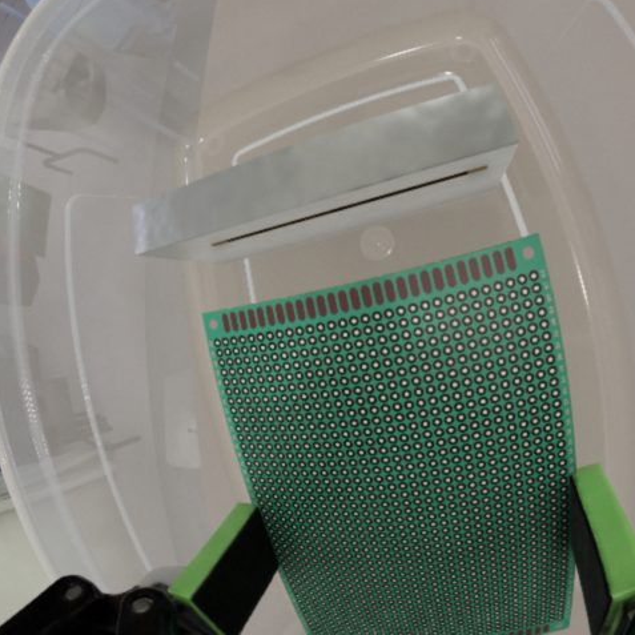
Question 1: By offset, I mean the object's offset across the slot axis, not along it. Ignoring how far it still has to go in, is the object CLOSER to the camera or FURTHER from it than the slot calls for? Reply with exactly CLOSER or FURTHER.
CLOSER
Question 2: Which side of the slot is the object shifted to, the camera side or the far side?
The camera side, 32 mm.
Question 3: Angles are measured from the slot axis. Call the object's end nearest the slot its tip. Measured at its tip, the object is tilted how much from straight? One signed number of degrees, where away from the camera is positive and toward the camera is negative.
-2°
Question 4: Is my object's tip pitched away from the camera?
No.
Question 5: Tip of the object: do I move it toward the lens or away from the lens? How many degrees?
Away from the lens, 2°
